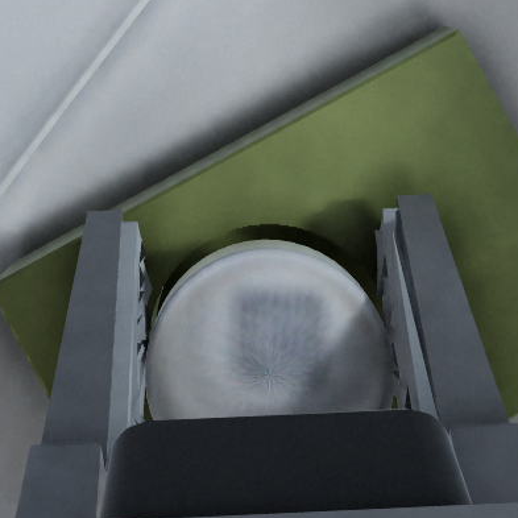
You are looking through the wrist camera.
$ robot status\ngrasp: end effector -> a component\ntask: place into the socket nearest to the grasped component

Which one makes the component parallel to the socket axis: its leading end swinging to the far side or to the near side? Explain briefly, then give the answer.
If it were straight, the component would be seen about 16° from end-on
It's seen about 8° from end-on
Its tail end leans 16 - 8 = 8° to the near side, so its leading end points to the far side
Final answer: near side
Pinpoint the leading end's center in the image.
[267, 357]
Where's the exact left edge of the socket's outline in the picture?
[149, 331]
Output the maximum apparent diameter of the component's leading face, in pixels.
241 px
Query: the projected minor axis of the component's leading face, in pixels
233 px
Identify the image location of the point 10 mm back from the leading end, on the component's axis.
[268, 370]
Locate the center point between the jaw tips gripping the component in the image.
[261, 254]
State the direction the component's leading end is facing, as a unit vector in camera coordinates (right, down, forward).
[0.03, 0.11, 0.99]
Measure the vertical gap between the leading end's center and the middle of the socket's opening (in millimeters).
7.1 mm
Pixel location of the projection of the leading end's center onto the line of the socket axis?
[268, 360]
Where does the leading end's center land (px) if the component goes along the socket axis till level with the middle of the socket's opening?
[268, 343]
